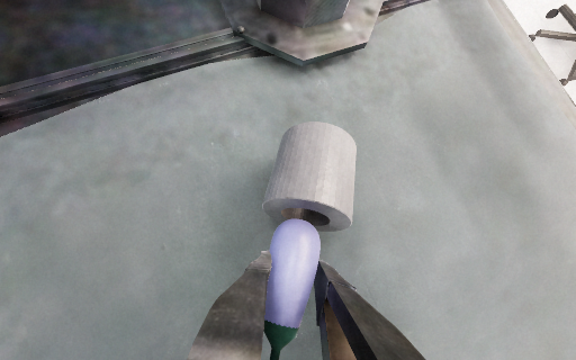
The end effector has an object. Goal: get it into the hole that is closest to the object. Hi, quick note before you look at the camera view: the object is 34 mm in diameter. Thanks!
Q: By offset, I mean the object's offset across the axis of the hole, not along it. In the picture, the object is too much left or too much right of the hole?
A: Too much left
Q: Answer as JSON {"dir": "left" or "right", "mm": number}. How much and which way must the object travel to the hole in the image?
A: {"dir": "right", "mm": 3.4}
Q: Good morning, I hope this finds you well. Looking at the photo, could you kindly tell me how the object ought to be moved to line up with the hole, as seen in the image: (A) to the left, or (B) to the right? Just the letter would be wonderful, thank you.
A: B
